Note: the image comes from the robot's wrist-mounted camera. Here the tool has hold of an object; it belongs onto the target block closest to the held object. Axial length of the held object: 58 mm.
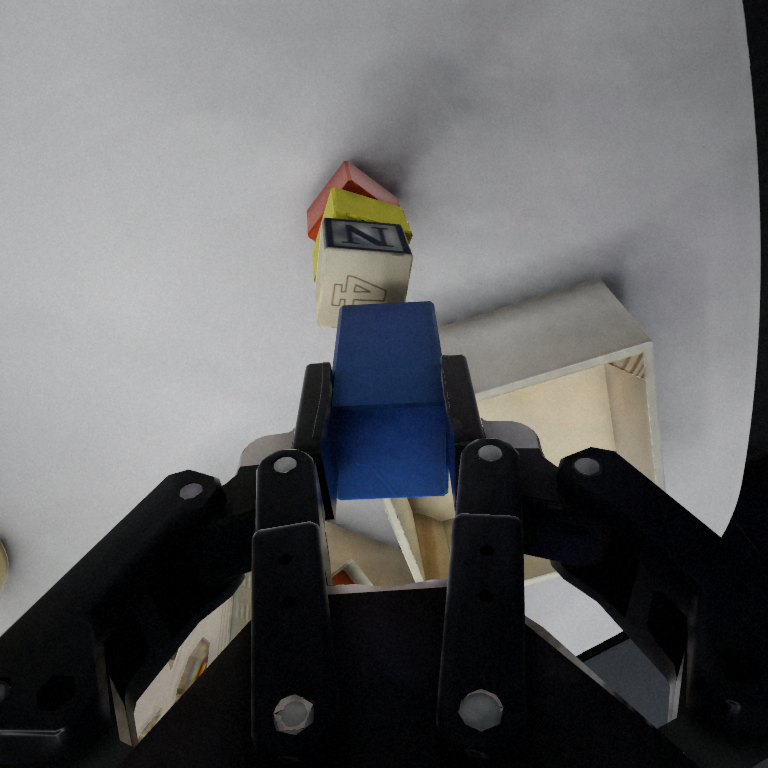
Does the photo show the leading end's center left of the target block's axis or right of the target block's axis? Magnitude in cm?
0.43 cm right

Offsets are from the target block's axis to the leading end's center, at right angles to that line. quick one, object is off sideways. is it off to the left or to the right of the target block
to the right

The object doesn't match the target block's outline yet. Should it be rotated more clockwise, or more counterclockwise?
It should be rotated more clockwise.

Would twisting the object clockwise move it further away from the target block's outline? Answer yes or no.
No

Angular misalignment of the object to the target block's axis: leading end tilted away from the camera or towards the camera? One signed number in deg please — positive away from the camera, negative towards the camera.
3

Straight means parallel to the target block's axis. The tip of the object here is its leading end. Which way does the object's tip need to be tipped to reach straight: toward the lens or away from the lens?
Toward the lens, by 3°.

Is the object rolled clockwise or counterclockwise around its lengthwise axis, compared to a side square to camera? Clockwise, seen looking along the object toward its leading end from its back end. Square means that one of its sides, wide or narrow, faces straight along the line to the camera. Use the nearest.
Counterclockwise

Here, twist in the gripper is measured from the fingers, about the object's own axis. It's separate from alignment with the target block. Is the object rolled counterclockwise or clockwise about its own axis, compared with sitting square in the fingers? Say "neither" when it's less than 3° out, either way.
neither

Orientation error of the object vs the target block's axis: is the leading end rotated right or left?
Right

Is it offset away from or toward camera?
Away
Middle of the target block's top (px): [364, 292]
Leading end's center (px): [388, 343]
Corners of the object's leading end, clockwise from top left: [338, 304], [433, 299], [435, 380], [345, 384]
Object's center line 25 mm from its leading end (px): [388, 385]
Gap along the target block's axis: 2.21 cm
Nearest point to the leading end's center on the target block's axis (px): [370, 323]
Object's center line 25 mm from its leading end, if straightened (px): [397, 387]
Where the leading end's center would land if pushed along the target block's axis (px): [381, 311]
